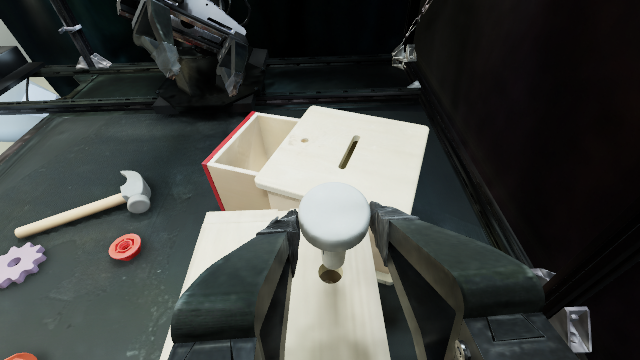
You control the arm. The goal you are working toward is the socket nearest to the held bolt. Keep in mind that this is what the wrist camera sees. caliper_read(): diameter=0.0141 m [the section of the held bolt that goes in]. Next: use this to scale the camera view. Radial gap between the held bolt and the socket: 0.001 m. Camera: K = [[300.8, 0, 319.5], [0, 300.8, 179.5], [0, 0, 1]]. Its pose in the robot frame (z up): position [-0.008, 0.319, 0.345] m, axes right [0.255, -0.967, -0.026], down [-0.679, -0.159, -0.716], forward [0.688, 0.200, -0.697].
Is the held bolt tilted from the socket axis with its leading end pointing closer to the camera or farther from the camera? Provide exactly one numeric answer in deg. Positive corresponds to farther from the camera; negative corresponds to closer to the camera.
7
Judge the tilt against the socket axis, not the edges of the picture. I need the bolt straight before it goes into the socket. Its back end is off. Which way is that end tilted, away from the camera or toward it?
Toward the camera.
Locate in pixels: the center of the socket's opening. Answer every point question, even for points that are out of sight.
[330, 272]
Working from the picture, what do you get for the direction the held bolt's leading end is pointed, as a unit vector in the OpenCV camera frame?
[0.03, 0.62, 0.78]
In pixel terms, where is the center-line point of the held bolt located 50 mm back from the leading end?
[334, 215]
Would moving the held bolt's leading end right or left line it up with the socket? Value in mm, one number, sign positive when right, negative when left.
-1.6
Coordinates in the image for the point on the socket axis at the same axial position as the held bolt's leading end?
[330, 254]
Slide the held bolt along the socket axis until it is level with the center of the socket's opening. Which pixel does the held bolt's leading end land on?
[333, 276]
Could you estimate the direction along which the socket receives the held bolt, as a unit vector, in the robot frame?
[0.00, 0.00, -1.00]
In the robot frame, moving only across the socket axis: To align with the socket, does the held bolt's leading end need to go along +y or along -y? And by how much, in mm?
+y, 2.3 mm
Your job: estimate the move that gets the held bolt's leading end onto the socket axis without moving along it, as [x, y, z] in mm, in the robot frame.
[2.6, 2.3, 0.0]
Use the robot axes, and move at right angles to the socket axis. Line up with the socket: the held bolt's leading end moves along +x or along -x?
+x
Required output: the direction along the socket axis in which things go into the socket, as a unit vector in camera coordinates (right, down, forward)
[0.03, 0.72, 0.70]
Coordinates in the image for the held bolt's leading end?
[333, 258]
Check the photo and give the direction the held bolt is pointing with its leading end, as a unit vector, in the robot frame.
[0.13, 0.03, -0.99]
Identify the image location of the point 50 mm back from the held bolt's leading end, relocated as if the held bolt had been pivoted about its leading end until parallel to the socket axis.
[333, 204]
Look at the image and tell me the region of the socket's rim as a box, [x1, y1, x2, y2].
[318, 261, 342, 283]
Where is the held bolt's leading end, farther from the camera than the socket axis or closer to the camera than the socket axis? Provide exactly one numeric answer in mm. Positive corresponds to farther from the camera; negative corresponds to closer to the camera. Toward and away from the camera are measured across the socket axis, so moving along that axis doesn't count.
-3.0
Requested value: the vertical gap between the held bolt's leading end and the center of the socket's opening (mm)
21.3 mm
